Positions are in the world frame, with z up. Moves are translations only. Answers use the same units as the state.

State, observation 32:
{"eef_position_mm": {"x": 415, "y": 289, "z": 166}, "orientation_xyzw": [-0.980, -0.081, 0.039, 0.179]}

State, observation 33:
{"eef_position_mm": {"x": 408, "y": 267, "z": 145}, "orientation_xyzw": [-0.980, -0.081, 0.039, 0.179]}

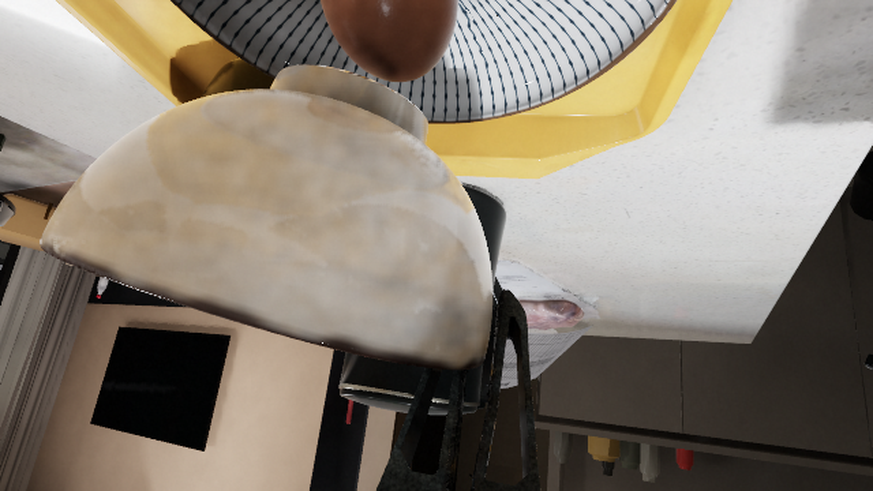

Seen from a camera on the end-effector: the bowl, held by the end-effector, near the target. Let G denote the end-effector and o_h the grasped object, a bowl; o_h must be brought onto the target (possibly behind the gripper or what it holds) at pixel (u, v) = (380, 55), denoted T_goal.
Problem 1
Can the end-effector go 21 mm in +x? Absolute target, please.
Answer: {"x": 429, "y": 267, "z": 145}

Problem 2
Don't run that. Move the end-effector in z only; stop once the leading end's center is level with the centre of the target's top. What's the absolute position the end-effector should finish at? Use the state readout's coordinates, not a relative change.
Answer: {"x": 408, "y": 267, "z": 130}
